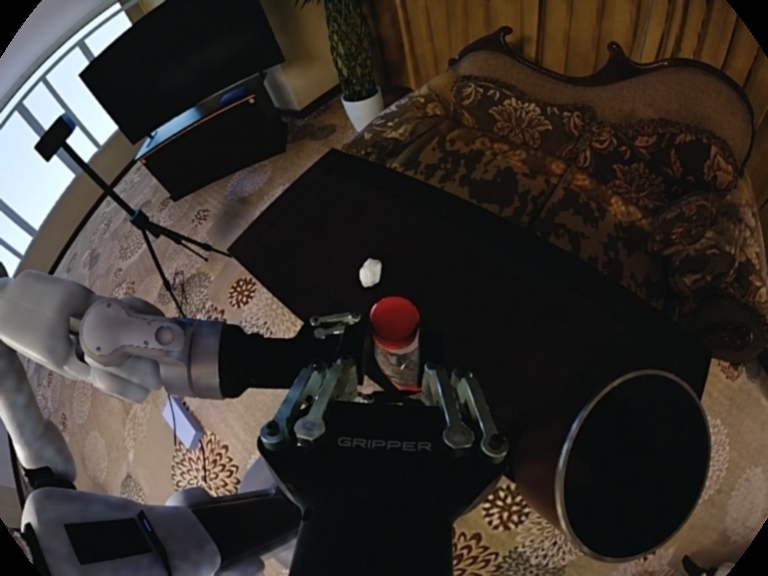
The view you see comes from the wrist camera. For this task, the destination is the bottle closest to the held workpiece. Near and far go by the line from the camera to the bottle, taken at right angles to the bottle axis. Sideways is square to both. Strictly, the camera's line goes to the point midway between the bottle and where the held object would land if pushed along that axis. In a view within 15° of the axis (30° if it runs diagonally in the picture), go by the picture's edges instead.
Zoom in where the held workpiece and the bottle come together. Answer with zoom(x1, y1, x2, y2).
zoom(350, 260, 460, 370)
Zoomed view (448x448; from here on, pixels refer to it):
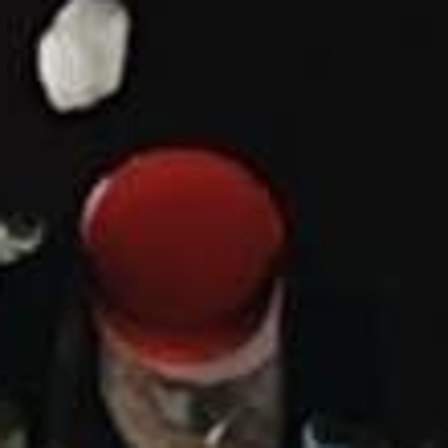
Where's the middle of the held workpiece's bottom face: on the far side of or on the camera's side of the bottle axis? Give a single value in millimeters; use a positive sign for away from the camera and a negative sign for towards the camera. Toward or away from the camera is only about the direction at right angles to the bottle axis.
-6.8
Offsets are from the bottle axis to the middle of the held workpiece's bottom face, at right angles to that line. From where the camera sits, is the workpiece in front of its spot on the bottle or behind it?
in front
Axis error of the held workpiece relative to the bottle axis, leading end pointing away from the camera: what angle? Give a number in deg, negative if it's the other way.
5
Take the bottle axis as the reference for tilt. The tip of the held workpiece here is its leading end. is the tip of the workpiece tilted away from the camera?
yes
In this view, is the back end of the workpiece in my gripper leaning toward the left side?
No
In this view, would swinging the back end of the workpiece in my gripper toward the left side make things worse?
No
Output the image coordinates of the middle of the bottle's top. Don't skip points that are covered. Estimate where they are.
(205,294)
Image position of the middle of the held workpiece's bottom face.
(179,275)
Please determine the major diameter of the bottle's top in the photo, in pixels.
176 px
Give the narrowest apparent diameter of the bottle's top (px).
163 px
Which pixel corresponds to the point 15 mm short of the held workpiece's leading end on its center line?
(181,241)
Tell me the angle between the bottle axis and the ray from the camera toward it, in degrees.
21°
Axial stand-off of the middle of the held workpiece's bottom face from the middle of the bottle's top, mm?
31.0 mm
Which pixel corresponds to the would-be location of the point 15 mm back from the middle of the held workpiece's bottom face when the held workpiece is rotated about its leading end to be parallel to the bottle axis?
(162,241)
